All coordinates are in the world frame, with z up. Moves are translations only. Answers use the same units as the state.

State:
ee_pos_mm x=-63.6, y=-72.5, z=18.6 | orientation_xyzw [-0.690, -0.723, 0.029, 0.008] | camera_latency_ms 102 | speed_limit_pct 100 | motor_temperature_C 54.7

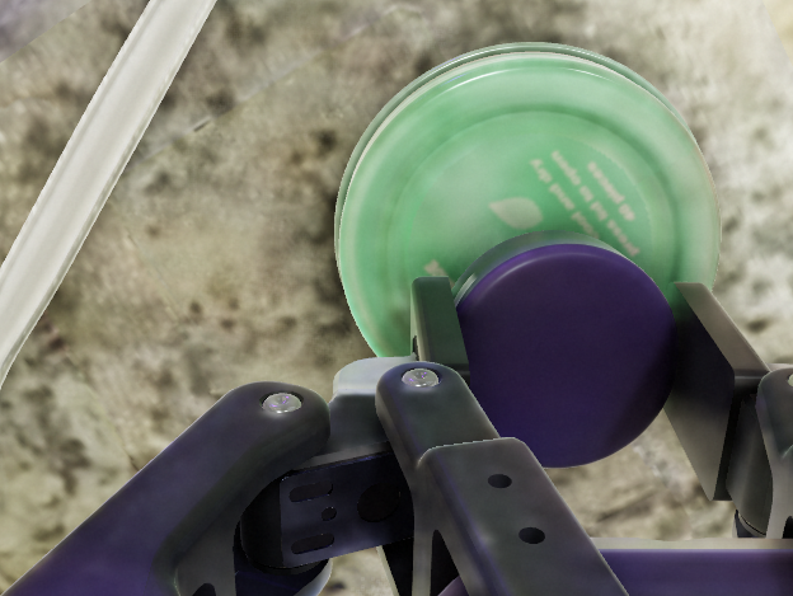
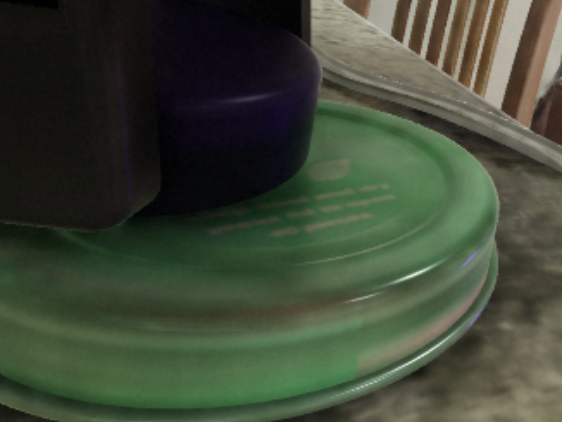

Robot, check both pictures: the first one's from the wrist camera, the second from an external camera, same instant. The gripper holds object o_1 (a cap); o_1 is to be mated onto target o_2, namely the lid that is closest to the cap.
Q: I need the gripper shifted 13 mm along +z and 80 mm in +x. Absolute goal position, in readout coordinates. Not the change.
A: x=16.4, y=-72.5, z=31.6
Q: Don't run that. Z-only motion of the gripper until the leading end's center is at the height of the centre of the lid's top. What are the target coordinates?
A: x=-63.6, y=-72.5, z=15.3
